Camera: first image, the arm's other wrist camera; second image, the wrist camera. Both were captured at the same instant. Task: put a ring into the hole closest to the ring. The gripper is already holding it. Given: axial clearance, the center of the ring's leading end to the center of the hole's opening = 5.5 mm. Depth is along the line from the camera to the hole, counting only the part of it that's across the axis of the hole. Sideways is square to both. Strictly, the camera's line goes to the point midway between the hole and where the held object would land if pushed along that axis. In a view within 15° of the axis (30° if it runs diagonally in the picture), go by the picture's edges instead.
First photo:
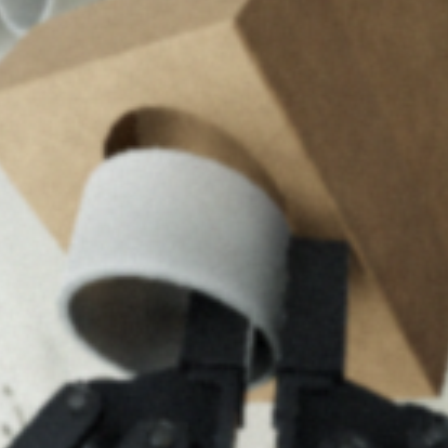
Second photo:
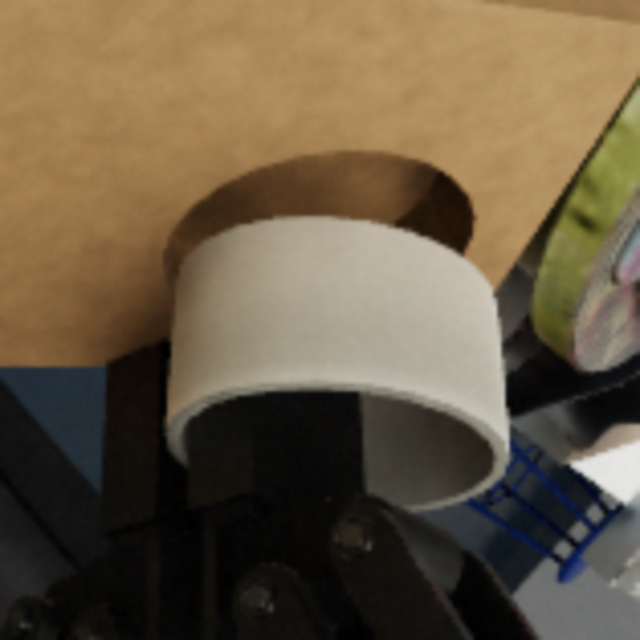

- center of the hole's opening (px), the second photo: (325, 248)
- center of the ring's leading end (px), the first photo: (190, 227)
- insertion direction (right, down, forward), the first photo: [0.29, -0.62, 0.73]

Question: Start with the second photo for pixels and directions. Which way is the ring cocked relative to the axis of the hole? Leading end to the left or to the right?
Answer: right

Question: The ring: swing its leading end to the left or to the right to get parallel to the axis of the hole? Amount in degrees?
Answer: 16° left
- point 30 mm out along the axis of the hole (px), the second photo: (417, 495)
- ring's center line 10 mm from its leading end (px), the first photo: (180, 288)
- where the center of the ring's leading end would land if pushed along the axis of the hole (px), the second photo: (324, 259)
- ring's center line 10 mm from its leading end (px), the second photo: (340, 384)
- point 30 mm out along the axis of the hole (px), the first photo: (107, 367)
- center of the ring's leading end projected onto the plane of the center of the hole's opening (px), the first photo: (204, 200)

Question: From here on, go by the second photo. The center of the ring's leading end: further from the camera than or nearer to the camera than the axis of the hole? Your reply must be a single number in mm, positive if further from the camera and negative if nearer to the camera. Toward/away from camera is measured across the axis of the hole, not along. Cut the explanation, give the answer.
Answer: 2
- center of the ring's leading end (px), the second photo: (339, 300)
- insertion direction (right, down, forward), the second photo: [-0.24, -0.74, 0.63]
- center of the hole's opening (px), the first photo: (197, 205)
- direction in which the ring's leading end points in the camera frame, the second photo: [0.04, -0.80, 0.60]
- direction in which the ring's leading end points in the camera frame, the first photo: [0.05, -0.76, 0.65]

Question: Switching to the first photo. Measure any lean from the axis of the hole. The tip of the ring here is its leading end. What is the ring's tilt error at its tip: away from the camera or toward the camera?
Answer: The tip is off by 3° toward the camera.

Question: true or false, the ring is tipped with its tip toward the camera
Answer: true
